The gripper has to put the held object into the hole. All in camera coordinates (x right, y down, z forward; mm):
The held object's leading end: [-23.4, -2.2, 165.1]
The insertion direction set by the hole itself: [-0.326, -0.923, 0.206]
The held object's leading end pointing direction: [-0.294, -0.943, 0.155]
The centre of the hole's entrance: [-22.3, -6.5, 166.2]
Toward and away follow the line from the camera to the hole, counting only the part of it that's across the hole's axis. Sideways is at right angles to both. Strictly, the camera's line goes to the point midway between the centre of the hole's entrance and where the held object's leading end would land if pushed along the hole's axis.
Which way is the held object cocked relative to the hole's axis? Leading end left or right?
Right
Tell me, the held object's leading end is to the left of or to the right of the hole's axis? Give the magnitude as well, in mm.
Left, 2.5 mm
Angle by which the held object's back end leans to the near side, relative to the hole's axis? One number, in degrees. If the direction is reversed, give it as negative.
-3
